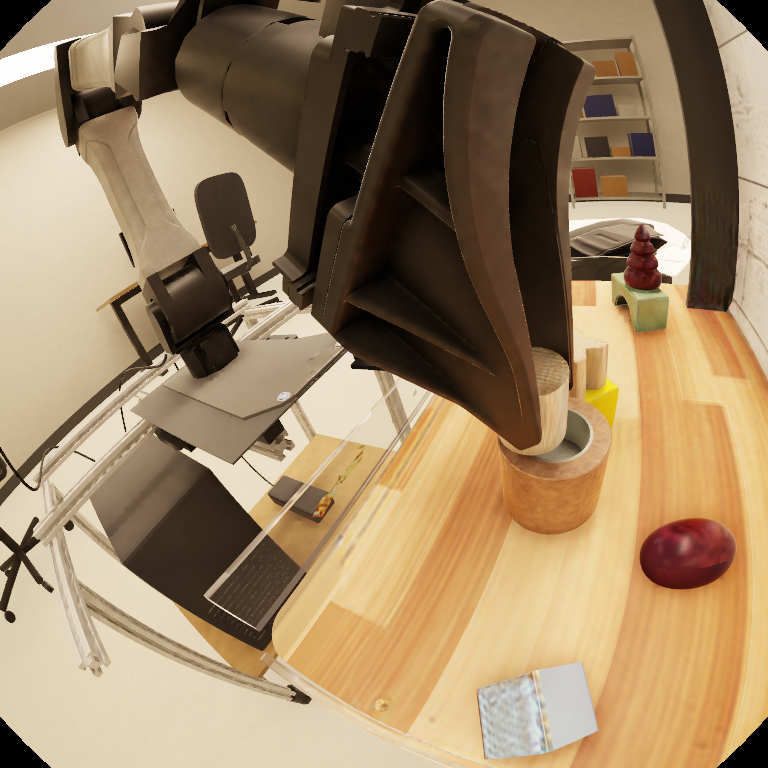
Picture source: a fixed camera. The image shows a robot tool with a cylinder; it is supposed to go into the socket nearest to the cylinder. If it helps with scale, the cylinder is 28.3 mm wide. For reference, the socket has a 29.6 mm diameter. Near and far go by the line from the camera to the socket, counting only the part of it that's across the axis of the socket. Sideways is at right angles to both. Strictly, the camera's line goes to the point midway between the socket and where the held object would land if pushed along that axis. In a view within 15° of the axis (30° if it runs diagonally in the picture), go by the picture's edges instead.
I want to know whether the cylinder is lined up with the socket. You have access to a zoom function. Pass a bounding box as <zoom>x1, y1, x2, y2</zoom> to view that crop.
<zoom>440, 330, 640, 530</zoom>
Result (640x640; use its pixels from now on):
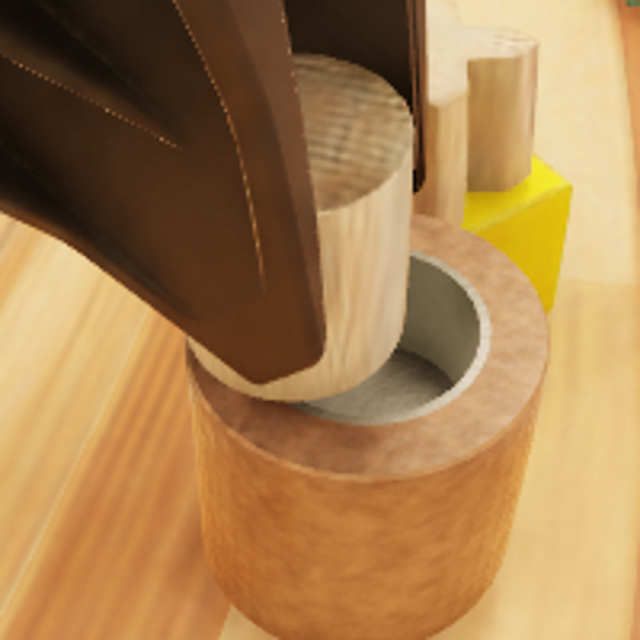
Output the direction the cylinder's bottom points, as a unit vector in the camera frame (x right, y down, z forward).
[0.31, 0.75, 0.58]
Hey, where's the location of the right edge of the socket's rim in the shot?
[480, 324]
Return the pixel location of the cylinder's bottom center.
[294, 313]
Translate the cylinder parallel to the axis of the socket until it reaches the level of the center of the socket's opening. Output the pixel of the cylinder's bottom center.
[295, 331]
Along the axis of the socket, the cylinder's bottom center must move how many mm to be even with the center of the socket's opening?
3.2 mm
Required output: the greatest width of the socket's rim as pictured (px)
225 px
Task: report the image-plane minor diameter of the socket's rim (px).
165 px
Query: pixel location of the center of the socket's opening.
[368, 327]
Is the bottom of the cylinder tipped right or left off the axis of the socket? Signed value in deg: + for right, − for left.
-1
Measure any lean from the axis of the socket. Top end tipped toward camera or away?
toward
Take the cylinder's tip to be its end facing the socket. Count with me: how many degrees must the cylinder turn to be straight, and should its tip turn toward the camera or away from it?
4 degrees, toward the camera.
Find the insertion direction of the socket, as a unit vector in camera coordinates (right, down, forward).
[0.29, 0.80, 0.53]
